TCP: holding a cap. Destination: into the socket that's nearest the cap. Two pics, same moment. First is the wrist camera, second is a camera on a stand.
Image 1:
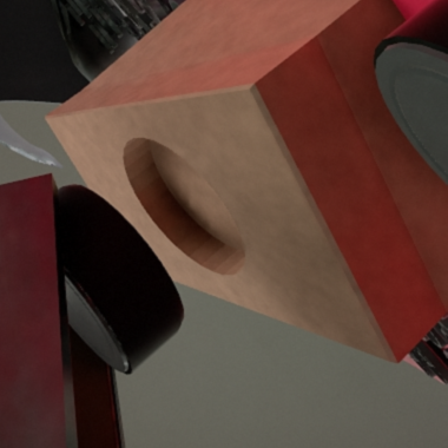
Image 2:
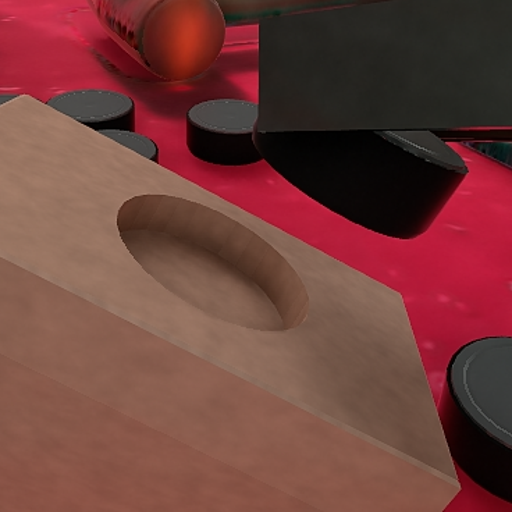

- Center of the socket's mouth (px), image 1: (179, 207)
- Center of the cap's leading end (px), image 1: (122, 254)
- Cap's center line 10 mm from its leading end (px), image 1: (82, 287)
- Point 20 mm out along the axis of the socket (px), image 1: (111, 263)
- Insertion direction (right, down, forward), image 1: [0.77, -0.58, 0.27]
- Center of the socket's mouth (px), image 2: (216, 256)
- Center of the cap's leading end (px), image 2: (336, 181)
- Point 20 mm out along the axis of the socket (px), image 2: (272, 160)
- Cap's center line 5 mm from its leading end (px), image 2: (351, 157)
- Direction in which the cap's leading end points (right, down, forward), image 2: [-0.47, 0.82, 0.31]
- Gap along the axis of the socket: 2.06 cm
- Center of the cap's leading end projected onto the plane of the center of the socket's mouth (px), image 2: (277, 273)
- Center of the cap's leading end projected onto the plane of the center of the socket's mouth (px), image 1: (199, 191)
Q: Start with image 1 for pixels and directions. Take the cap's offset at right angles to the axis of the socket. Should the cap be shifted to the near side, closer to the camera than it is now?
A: No
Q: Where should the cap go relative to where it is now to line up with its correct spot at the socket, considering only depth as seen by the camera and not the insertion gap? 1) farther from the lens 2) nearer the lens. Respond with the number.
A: 1
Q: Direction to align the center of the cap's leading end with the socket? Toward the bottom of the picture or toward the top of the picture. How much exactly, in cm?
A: 0.00 cm
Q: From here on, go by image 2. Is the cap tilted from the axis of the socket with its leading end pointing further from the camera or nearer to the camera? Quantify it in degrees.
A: 0°
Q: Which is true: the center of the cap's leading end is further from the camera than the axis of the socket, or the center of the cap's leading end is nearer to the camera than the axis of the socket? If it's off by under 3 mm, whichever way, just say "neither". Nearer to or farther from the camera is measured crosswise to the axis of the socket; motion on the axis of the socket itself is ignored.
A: Further
